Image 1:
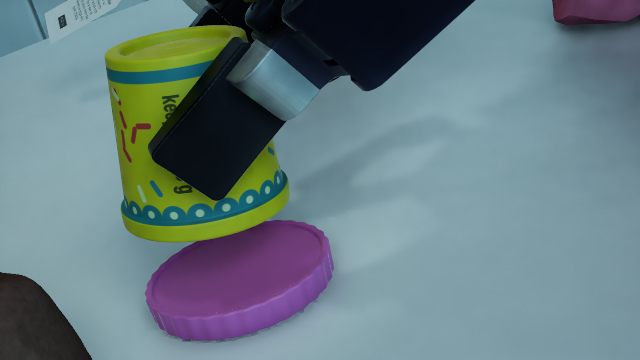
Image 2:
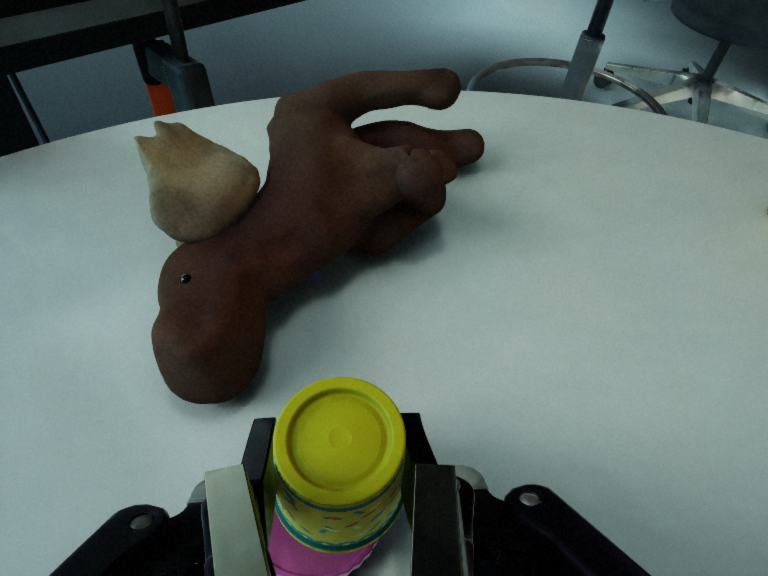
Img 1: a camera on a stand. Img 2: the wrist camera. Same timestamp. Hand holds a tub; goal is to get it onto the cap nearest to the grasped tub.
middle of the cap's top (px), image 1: (237, 268)
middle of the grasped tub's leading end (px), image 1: (207, 206)
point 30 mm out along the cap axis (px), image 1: (205, 170)
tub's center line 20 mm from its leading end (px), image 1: (194, 139)
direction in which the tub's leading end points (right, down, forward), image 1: [0.14, 0.92, 0.35]
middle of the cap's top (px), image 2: (315, 504)
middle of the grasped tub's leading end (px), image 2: (339, 480)
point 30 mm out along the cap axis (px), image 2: (313, 472)
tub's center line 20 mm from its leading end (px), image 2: (340, 464)
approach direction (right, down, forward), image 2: [-0.07, 0.66, 0.75]
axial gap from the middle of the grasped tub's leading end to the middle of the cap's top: 16.7 mm
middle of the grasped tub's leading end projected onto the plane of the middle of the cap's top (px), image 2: (339, 498)
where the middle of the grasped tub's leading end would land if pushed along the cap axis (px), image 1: (224, 258)
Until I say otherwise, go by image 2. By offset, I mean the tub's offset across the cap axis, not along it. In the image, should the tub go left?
Yes
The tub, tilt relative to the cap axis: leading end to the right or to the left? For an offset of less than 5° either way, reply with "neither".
neither
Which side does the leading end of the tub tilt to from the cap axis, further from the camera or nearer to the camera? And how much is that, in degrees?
6.6° further
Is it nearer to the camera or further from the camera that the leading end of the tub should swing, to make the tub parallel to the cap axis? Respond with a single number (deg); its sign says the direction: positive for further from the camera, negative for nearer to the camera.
-6.6
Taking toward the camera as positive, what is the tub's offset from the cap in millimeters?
-1.8 mm
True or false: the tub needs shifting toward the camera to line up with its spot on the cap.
True
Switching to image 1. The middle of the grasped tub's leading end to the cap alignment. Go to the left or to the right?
right
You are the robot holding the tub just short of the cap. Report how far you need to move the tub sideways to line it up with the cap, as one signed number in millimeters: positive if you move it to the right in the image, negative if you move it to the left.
+2.6 mm
